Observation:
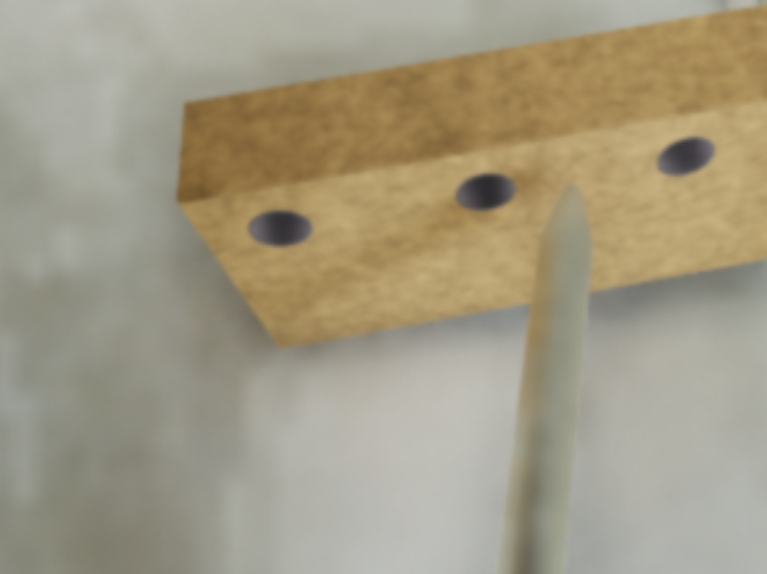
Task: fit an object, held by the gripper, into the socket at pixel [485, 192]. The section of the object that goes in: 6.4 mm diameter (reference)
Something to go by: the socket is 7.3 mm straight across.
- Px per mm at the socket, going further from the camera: 4.6
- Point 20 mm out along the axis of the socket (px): [509, 323]
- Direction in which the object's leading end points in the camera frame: [0.10, -0.81, 0.58]
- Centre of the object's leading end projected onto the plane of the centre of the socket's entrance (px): [561, 147]
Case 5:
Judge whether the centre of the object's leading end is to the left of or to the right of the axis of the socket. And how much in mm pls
Right, 10.8 mm
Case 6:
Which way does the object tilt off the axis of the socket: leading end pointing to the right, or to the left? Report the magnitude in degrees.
Right, 16°
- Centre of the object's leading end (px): [571, 189]
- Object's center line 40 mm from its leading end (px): [538, 515]
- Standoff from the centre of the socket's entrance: 6.8 mm
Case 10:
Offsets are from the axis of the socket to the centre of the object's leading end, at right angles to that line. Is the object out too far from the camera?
No
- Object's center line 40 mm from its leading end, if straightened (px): [652, 512]
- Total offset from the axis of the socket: 12.3 mm
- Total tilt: 16°
